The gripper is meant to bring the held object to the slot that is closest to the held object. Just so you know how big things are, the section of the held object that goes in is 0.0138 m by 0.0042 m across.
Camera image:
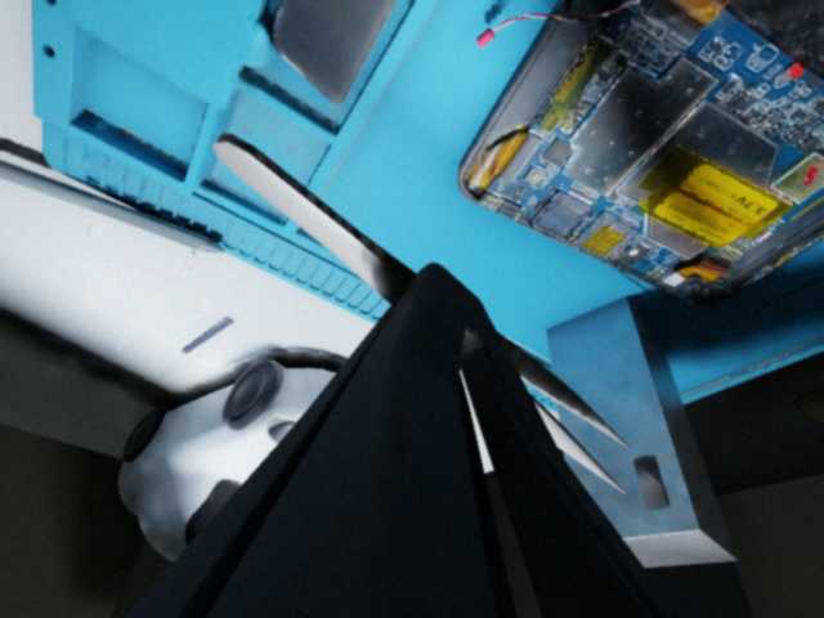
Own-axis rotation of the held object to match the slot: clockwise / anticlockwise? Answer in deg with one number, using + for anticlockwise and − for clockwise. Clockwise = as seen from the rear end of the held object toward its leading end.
17

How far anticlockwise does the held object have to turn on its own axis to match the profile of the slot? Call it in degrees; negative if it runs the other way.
17

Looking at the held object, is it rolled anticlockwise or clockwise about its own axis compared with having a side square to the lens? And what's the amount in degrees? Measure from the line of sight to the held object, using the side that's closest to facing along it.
anticlockwise, 34°

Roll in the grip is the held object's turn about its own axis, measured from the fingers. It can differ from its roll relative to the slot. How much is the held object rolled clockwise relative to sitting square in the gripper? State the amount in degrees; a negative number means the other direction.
21

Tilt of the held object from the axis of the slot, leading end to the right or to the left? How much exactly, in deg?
0°

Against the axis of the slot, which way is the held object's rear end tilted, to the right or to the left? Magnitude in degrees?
0°

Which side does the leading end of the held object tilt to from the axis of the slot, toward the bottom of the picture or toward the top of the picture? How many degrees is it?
0°

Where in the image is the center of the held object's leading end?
(628, 470)

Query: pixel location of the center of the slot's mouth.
(650, 481)

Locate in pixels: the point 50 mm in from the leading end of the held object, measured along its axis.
(540, 399)

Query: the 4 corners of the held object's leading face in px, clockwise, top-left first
(629, 447), (631, 448), (628, 494), (625, 494)

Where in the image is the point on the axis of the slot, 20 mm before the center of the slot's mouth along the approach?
(622, 458)

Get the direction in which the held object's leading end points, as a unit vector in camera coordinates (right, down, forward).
[0.68, 0.53, 0.52]

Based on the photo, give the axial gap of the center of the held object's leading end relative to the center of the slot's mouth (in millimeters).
12.1 mm

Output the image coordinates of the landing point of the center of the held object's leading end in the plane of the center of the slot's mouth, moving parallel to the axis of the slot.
(645, 484)

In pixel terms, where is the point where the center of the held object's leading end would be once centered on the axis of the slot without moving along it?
(634, 467)

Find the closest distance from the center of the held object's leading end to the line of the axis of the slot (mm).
1.7 mm
